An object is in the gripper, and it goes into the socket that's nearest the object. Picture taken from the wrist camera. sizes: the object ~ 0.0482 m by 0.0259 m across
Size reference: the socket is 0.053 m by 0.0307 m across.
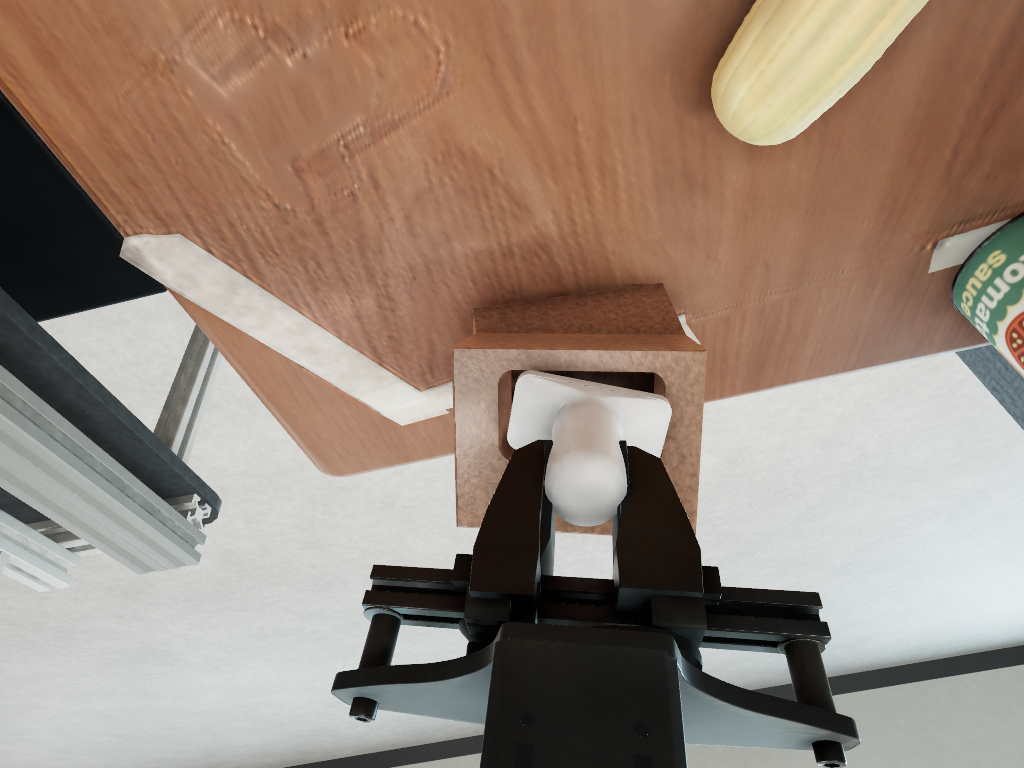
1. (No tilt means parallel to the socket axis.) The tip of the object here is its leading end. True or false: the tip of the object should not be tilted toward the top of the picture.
True
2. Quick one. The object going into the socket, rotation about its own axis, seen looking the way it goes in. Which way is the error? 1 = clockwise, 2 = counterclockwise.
1
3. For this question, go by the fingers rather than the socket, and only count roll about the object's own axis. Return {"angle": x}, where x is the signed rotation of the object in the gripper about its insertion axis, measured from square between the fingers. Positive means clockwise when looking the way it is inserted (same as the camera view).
{"angle": 9.9}
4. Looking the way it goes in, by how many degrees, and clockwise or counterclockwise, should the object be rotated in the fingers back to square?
It should be rotated 9.9° counterclockwise back to square.
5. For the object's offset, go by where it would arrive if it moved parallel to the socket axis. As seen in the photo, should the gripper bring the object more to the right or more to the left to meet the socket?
It should bring it more to the left.
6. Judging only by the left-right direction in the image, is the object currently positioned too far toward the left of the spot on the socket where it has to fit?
No
